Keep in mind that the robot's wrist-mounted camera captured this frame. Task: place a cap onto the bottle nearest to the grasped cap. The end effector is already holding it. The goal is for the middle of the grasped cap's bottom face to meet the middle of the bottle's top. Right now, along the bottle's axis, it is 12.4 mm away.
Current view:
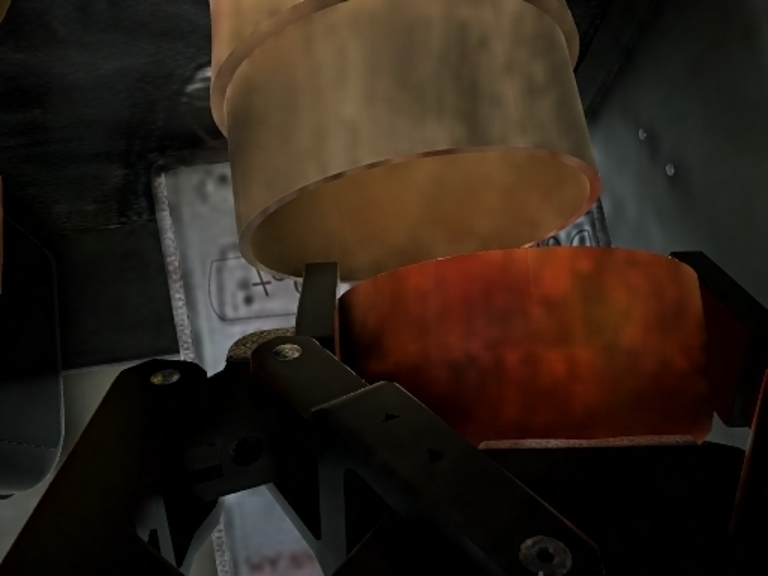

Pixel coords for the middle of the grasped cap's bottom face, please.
(509, 301)
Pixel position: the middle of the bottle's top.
(419, 230)
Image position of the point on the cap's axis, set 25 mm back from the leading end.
(518, 418)
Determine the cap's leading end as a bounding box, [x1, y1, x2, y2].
[334, 245, 696, 337]
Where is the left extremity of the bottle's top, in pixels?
(247, 264)
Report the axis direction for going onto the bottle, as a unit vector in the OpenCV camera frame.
[-0.15, -0.95, 0.26]
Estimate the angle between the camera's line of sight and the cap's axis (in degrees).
76°
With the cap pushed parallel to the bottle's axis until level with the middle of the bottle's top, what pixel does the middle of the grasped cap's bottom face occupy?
(497, 247)
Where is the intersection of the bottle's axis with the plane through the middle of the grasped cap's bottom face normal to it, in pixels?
(429, 291)
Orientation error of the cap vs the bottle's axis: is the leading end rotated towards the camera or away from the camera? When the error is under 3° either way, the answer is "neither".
neither
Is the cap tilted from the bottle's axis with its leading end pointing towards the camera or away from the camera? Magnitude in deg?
away, 1°
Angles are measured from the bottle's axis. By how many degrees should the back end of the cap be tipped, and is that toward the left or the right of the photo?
7°, toward the right.
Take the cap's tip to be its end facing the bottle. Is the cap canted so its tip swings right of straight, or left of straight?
Right
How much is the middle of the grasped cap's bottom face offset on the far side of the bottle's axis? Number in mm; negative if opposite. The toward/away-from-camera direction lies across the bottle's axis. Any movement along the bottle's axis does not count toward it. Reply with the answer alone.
21.8
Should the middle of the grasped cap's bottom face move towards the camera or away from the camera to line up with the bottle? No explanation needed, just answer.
towards
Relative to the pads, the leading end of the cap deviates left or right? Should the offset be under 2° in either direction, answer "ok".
ok
